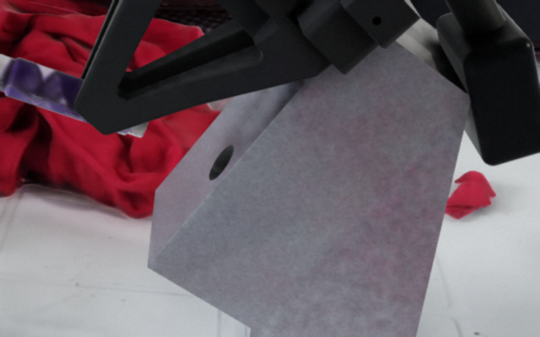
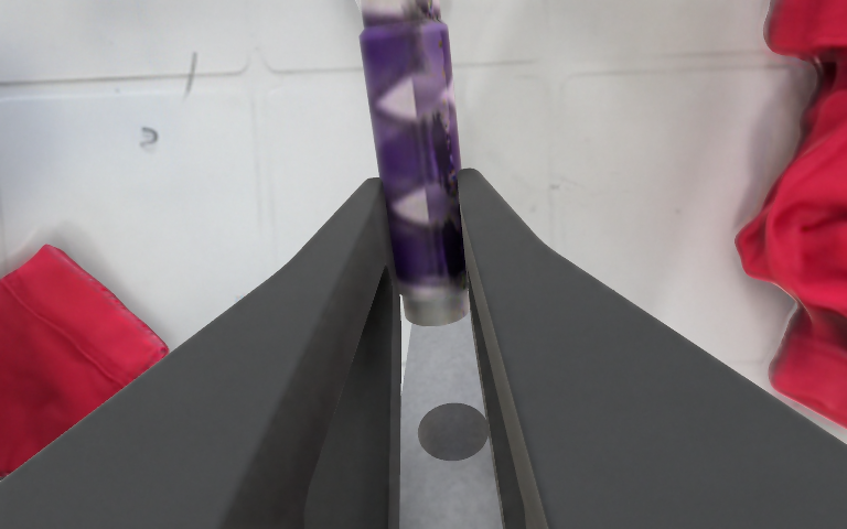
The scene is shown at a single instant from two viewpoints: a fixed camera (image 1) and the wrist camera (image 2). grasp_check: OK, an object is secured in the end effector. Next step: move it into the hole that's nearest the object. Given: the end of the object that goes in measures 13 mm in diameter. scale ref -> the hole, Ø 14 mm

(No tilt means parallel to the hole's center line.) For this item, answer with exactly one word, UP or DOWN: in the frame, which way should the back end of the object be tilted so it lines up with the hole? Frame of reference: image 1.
UP
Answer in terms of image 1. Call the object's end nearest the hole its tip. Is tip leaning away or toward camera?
toward
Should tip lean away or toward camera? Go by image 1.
away
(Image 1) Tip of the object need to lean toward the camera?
No
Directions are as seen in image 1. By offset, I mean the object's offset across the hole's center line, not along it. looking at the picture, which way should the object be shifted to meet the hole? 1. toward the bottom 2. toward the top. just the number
2
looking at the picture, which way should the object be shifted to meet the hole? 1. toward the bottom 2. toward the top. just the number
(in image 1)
2
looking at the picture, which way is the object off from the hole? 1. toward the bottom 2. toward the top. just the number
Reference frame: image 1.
1
